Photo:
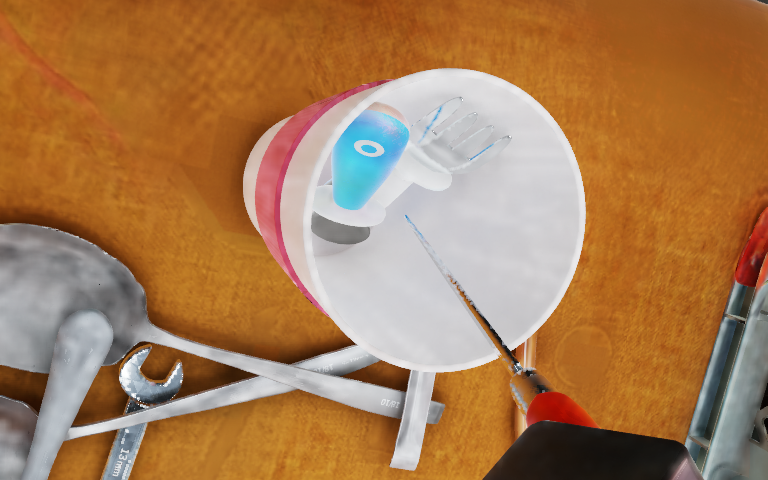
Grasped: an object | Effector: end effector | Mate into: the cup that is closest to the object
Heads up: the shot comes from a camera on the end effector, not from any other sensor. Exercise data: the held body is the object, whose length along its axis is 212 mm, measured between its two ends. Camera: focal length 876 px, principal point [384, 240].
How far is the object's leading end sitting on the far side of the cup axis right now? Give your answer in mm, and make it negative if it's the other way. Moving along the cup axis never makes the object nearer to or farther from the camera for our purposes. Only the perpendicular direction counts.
-16.2
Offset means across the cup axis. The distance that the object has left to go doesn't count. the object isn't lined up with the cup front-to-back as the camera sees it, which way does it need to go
back, away from the camera
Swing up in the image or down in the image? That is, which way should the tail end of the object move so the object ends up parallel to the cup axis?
Up
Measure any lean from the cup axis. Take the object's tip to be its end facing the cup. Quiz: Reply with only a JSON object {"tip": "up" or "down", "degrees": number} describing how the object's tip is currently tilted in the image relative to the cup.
{"tip": "up", "degrees": 10}
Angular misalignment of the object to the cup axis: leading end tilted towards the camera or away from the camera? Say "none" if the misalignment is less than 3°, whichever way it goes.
Away
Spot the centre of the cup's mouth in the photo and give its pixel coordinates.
[452, 223]
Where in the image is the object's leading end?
[408, 221]
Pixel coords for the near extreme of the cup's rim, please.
[315, 187]
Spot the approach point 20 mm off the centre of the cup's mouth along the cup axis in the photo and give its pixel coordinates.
[480, 230]
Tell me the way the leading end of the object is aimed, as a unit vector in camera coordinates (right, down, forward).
[-0.14, -0.25, 0.96]
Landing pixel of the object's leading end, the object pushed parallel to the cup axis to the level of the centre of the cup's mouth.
[399, 218]
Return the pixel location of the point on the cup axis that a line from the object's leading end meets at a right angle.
[462, 226]
